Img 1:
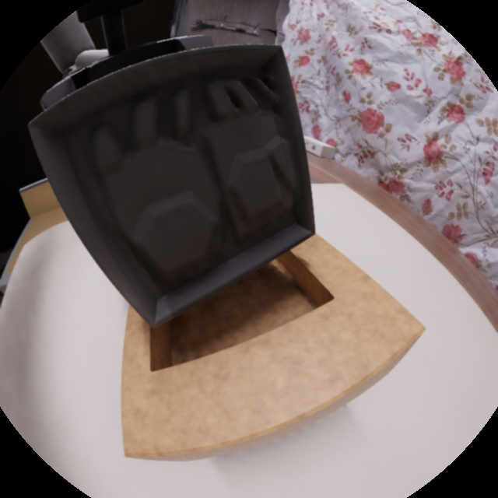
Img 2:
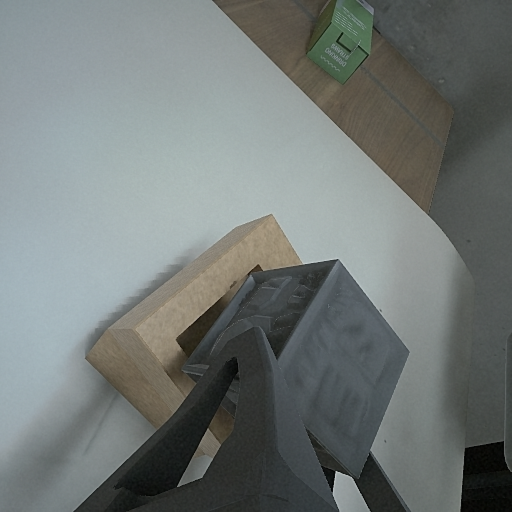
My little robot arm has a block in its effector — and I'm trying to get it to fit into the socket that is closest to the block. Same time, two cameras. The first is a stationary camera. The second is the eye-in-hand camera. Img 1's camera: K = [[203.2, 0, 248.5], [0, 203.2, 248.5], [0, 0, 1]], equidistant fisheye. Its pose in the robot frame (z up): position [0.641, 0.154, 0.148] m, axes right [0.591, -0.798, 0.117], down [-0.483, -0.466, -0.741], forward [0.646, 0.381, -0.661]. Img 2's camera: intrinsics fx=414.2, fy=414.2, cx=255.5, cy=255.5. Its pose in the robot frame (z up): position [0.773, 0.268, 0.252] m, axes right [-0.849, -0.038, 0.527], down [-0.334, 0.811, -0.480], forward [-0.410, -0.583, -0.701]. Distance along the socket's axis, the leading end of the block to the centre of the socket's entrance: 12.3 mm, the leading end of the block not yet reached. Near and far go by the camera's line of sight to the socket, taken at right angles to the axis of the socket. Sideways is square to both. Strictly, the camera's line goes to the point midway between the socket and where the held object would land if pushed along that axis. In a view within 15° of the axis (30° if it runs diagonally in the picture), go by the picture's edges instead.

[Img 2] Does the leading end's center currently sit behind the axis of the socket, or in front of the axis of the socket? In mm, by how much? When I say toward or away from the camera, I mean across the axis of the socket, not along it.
In front, 6.0 mm
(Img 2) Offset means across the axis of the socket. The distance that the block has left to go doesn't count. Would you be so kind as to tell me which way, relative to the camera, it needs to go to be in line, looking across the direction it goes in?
Away from the camera
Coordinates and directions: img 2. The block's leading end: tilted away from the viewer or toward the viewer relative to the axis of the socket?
Toward
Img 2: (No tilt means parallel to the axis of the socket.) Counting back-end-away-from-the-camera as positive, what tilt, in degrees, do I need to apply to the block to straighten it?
-2 degrees
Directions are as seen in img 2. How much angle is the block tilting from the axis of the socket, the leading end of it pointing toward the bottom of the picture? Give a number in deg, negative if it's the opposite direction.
-1
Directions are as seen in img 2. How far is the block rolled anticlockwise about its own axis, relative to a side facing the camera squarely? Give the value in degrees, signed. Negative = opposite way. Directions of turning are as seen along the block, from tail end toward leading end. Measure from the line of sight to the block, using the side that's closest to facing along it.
-33
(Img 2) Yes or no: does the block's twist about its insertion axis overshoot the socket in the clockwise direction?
No
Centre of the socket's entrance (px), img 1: (219, 278)
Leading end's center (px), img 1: (208, 240)
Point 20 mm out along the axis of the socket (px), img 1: (200, 232)
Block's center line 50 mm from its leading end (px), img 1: (155, 103)
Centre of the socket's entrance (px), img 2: (252, 345)
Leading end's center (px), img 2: (256, 356)
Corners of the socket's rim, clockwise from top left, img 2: (174, 339), (258, 263), (314, 350), (245, 435)
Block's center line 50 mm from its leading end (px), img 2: (340, 365)
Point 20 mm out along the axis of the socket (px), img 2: (277, 347)
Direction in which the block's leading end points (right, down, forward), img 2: [-0.60, 0.13, 0.79]
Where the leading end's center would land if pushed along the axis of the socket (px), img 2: (241, 354)
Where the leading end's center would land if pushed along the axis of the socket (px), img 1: (218, 266)
